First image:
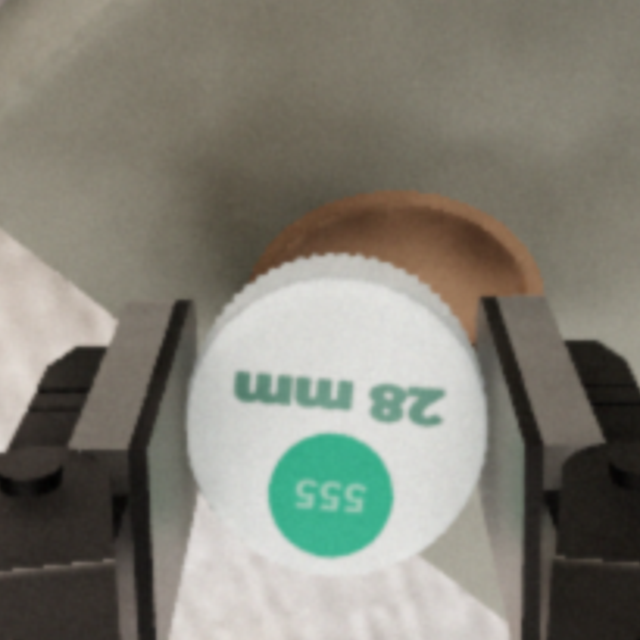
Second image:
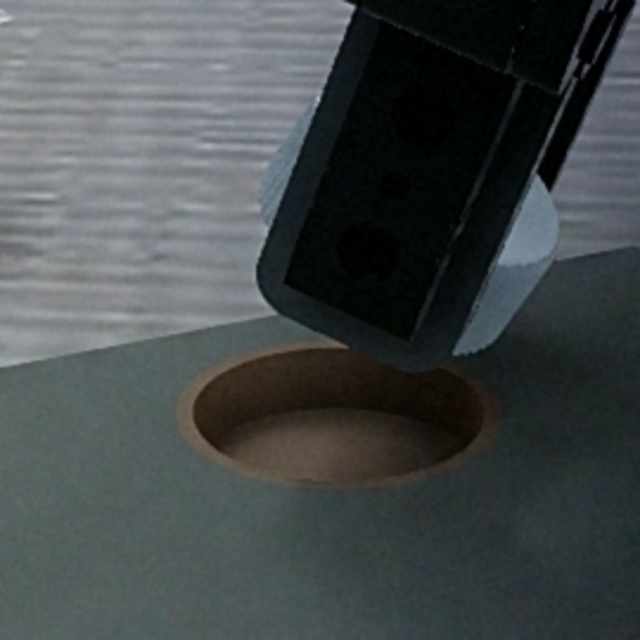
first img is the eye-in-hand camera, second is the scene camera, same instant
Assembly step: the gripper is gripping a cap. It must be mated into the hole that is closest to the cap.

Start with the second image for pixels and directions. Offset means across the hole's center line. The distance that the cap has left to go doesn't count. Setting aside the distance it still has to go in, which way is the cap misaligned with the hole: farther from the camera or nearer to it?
Farther
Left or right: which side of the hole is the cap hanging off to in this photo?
right
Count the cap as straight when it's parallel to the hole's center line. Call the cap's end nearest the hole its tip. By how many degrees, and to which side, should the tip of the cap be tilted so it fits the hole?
30.7° to the right
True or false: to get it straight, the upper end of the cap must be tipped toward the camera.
False
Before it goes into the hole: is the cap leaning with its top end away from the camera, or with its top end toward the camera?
toward
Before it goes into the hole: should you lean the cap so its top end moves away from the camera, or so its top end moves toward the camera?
away
